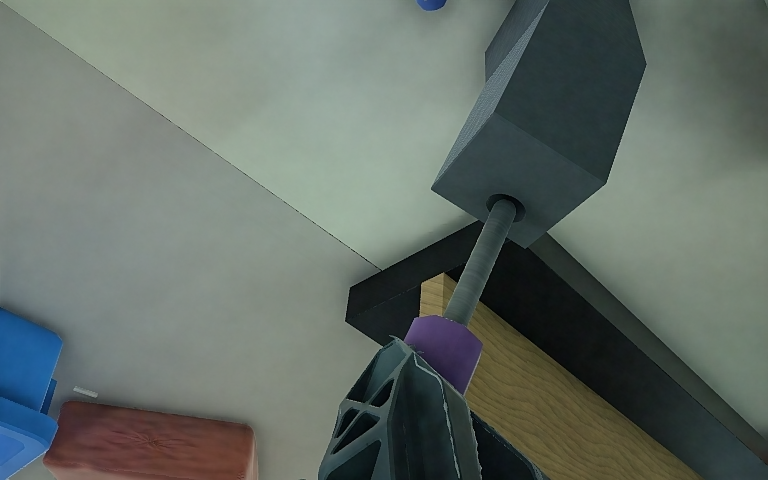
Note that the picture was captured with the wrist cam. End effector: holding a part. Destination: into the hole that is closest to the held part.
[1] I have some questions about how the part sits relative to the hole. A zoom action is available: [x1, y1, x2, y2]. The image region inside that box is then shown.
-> [400, 160, 590, 350]
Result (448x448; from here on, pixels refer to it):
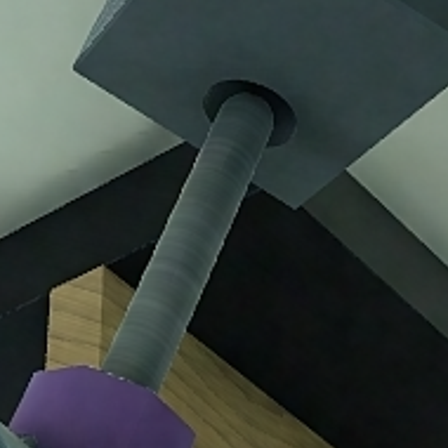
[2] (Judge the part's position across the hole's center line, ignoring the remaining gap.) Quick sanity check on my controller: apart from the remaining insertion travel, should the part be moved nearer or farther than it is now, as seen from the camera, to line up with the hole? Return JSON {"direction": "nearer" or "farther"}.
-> {"direction": "farther"}
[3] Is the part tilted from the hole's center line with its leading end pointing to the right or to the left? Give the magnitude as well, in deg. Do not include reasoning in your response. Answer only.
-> 0°
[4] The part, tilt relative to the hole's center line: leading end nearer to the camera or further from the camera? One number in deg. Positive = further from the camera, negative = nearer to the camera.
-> 0
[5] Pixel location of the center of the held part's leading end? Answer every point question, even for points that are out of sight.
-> (254, 101)
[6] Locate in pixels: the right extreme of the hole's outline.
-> (295, 133)
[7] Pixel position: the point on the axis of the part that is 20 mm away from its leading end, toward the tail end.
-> (191, 241)
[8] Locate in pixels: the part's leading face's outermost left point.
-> (231, 91)
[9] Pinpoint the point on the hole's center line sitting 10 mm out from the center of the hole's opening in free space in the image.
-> (220, 181)
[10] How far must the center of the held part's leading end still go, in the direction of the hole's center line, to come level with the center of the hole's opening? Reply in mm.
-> 1.0 mm
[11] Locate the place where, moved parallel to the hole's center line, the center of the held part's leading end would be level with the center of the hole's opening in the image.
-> (257, 94)
